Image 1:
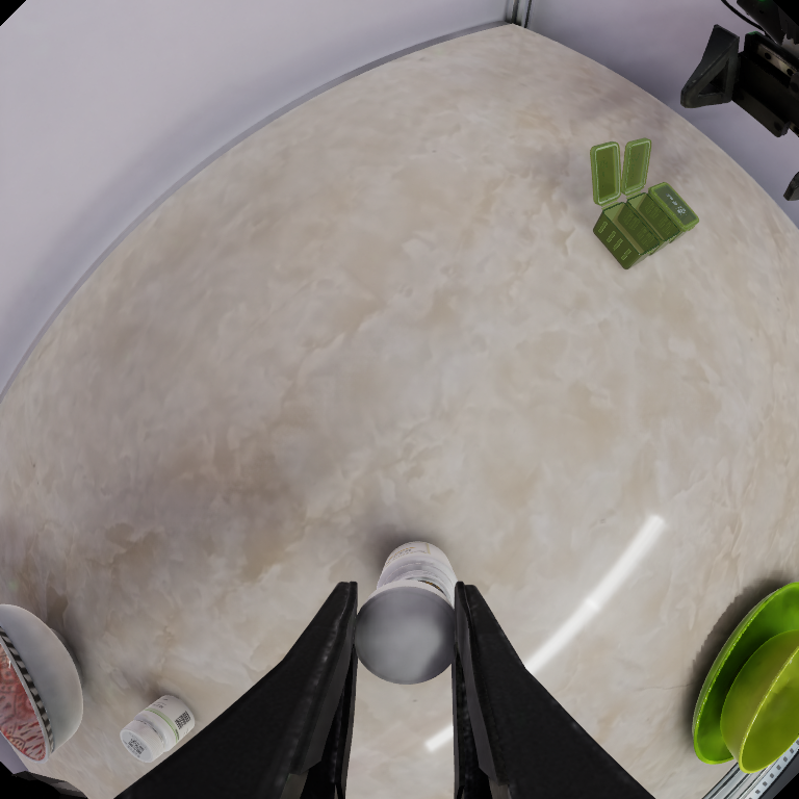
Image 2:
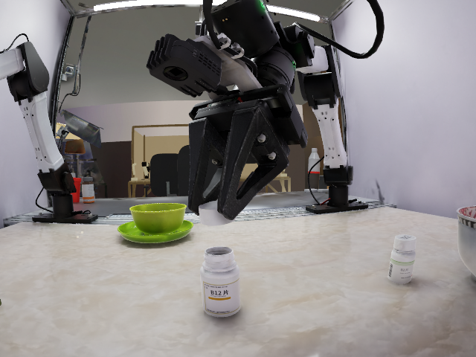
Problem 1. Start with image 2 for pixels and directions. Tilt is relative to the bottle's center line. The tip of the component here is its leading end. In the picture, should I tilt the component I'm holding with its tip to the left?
Yes

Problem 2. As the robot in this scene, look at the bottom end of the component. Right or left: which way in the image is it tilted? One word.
right

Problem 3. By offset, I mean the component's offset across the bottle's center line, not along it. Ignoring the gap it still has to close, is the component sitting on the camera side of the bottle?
Yes

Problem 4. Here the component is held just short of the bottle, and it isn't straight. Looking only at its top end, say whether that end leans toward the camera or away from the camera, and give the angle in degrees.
Toward the camera, 5°

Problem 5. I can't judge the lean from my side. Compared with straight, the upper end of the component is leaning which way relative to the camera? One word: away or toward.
toward

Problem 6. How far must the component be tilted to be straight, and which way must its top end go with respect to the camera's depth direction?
5 degrees, top end away from the camera
